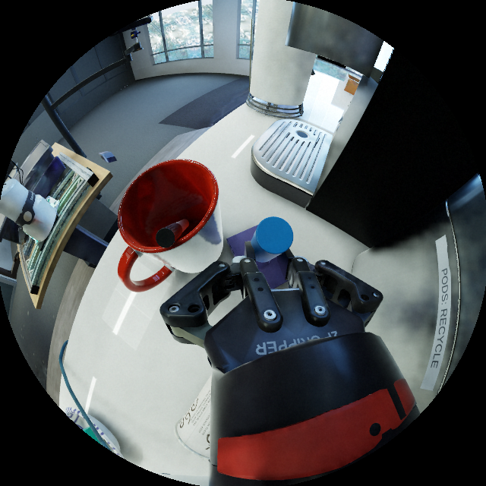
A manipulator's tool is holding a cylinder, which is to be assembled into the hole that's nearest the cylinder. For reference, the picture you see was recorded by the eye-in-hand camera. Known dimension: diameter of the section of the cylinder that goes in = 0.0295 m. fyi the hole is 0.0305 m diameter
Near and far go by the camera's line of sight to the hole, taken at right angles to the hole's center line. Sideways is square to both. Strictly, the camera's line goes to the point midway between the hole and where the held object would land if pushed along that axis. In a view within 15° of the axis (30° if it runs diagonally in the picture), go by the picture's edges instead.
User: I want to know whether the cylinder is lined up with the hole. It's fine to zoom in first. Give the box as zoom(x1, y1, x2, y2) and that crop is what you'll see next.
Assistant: zoom(210, 170, 310, 270)
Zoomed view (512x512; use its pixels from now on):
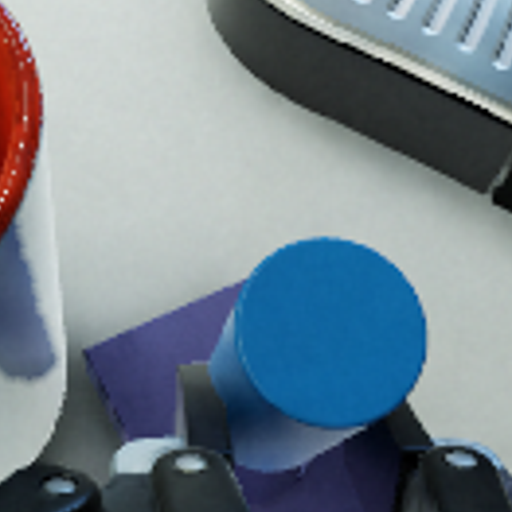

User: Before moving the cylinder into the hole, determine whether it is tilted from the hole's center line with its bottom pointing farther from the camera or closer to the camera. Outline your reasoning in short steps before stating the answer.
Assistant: If it were straight, the cylinder would be seen about 20° from end-on
It's seen about 14° from end-on
Its tail end leans 20 - 14 = 6° closer to the camera, so its bottom points farther from the camera
=> Farther

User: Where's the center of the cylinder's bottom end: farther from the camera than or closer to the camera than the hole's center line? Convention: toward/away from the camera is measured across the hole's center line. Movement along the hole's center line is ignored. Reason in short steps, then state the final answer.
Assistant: Bottom at (267, 402), hole at (246, 441)
Gap along the axis ≈ 22.4 mm
Pushed straight in, it lands at (253, 432)
Its miss has a component of 11.2 px farther from the camera
Scale that way ≈ 4.05 px/mm
Offset = 11.2 / 4.05 = 2.8 mm
=> Farther

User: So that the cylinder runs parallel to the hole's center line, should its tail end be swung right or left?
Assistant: Left
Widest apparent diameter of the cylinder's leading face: 139 px
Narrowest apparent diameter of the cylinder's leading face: 134 px
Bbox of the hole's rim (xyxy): [182, 380, 310, 504]
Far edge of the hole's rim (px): (272, 386)
